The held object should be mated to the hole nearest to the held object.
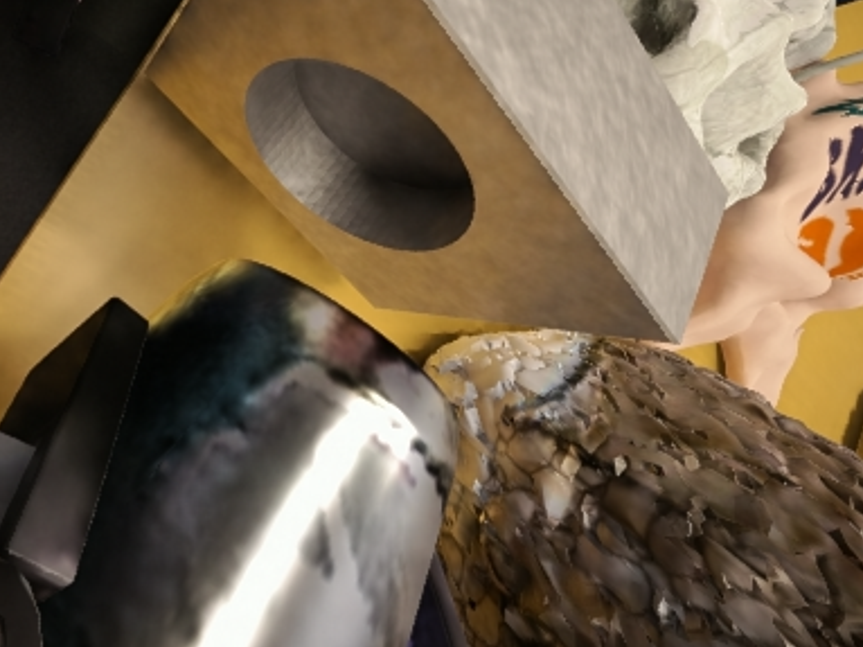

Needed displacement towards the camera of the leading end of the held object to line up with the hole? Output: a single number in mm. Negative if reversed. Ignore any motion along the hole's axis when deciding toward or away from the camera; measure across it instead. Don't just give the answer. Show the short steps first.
Leading end at (329, 341), hole at (346, 167)
Gap along the axis ≈ 45.0 mm
Pushed straight in, it lands at (426, 189)
Its miss has a component of 25.2 px towards the camera
Scale that way ≈ 2.21 px/mm
Offset = 25.2 / 2.21 = 11.4 mm
Answer: -11.4
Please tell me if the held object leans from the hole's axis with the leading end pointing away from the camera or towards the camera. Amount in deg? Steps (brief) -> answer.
Leading end at (329, 341)
50 mm back along its center line: (175, 575)
If it were straight, that would be at (175, 578)
The difference has a component of 2.2 px away from the camera
At about 1.83 px/mm, that's 2.2 / 1.83 = 1.2 mm
Its back end leans asin(1.2 / 50) = 1° that way, so its leading end points towards the camera
Answer: 1° towards
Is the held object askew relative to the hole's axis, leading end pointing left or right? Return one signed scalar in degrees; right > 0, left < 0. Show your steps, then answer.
Leading end at (329, 341)
50 mm back along its center line: (175, 575)
If it were straight, that would be at (175, 578)
The difference has a component of 1.9 px left
At about 5.97 px/mm, that's 1.9 / 5.97 = 0.3 mm
Its back end leans asin(0.3 / 50) = 0° that way
Answer: 0
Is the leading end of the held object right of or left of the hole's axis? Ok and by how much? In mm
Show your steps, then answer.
Leading end at (329, 341), hole at (346, 167)
Gap along the axis ≈ 45.0 mm
Pushed straight in, it lands at (426, 189)
Its miss has a component of 78.2 px right
Scale that way ≈ 3.93 px/mm
Offset = 78.2 / 3.93 = 19.9 mm
Answer: 19.9 mm right
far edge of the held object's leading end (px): (307, 355)
